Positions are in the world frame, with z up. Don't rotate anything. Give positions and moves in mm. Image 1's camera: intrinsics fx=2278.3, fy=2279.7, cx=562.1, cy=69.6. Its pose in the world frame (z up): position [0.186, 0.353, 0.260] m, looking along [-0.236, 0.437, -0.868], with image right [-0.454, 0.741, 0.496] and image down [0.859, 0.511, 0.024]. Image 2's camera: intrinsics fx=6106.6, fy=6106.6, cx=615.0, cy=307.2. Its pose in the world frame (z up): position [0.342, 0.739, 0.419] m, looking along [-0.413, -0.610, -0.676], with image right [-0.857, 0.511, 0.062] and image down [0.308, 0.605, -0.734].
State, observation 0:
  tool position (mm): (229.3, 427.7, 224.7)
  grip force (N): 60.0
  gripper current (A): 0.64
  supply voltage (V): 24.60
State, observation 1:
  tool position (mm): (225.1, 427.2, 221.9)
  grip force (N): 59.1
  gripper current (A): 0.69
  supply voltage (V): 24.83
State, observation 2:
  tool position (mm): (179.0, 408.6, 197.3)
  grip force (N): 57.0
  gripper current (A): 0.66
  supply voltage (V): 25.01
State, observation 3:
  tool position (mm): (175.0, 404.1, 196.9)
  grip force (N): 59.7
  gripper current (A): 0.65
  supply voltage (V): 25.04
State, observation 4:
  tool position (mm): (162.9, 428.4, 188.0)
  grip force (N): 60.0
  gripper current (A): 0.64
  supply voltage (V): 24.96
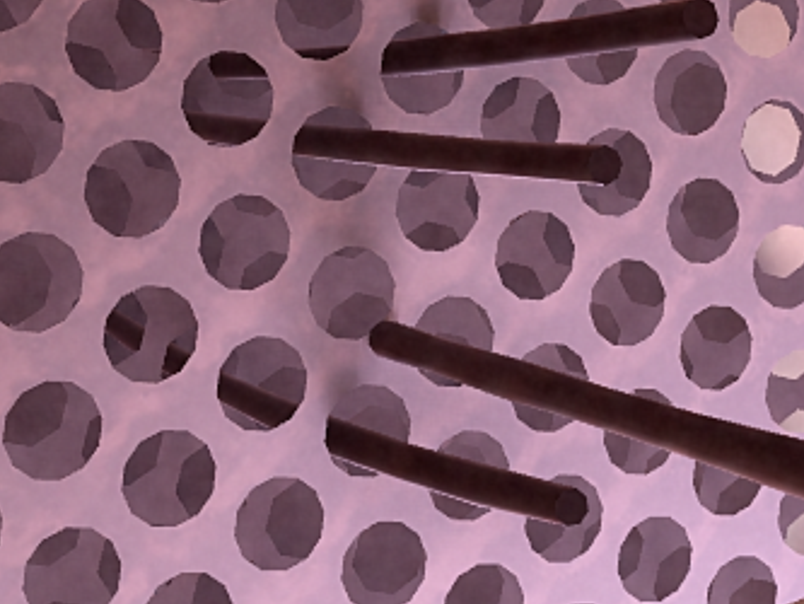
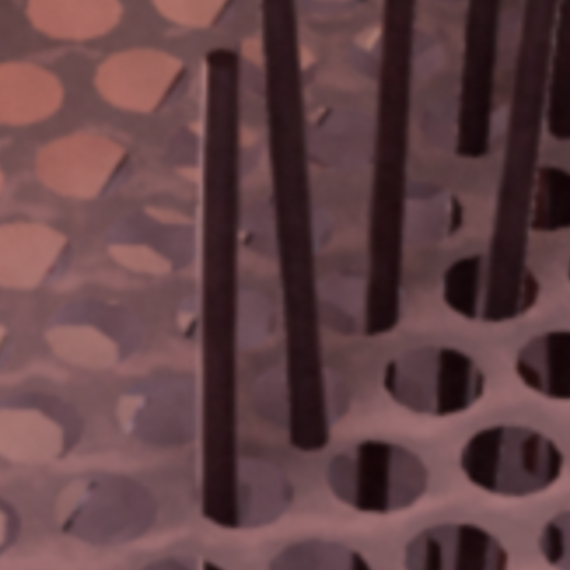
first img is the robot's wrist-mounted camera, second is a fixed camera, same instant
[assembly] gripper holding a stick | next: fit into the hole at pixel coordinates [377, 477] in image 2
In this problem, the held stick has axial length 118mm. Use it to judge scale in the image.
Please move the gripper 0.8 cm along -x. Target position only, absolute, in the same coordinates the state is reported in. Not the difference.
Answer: (154.9, 428.4, 188.0)
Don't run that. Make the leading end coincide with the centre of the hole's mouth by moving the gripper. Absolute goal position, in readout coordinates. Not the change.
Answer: (160.1, 434.4, 187.7)
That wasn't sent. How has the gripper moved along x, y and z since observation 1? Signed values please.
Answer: (-62.2, 1.2, -33.9)
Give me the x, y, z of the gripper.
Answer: (162.9, 428.4, 188.0)
